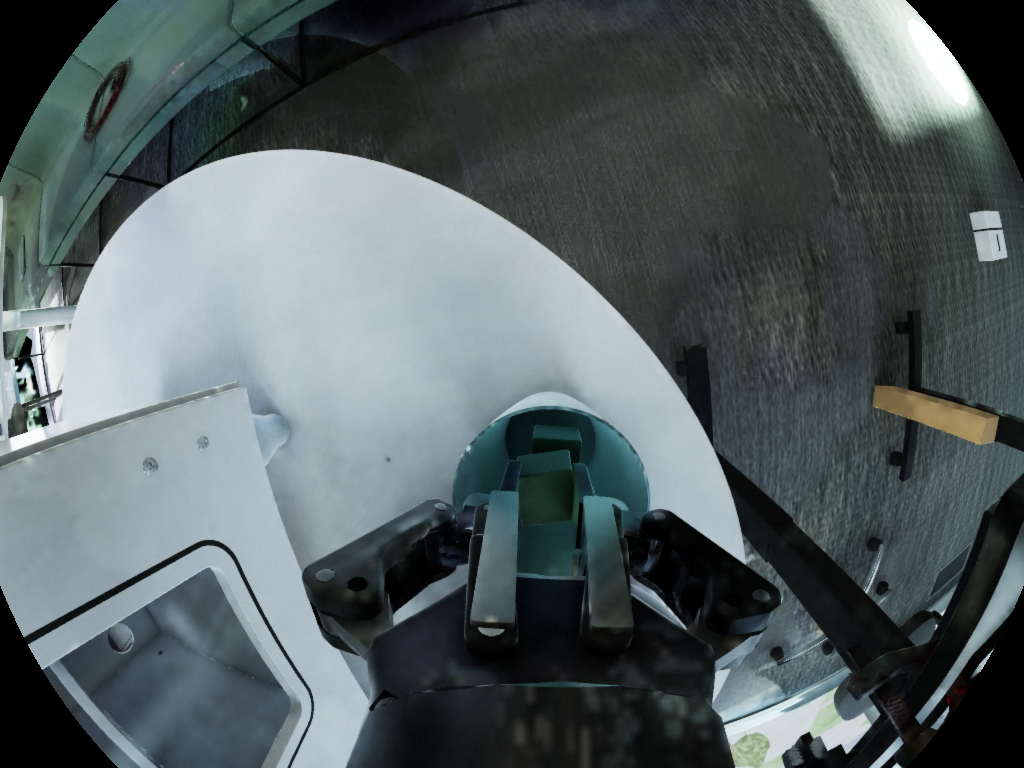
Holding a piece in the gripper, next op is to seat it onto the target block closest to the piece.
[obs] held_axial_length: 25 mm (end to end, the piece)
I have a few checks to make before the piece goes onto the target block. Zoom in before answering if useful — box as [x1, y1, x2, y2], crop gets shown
[490, 400, 610, 520]
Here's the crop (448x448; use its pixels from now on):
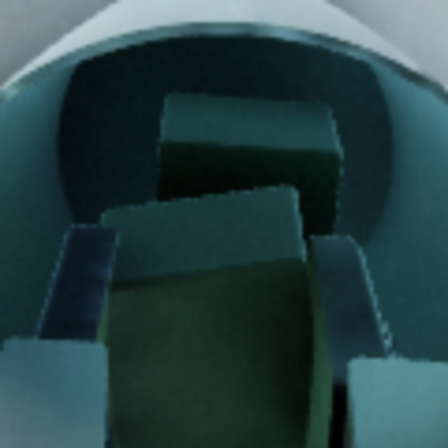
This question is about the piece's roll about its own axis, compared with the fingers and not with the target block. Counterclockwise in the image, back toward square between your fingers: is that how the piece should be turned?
No
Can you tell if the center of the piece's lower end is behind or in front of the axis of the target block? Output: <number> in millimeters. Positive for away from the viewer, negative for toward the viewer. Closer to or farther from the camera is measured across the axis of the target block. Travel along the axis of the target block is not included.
+3
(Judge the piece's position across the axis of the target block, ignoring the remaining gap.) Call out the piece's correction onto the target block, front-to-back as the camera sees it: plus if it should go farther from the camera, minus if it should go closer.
-3 mm
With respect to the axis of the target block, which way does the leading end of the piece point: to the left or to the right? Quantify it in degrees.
0°
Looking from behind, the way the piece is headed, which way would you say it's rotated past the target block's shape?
Counterclockwise.
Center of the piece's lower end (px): (211, 283)
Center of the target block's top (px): (244, 234)
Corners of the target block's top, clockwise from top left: (158, 140), (345, 154), (325, 323), (145, 310)
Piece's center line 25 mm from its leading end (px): (209, 371)
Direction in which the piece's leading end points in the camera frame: [0.09, -0.18, 0.98]
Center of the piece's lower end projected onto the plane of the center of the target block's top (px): (211, 252)
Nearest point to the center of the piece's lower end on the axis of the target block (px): (245, 265)
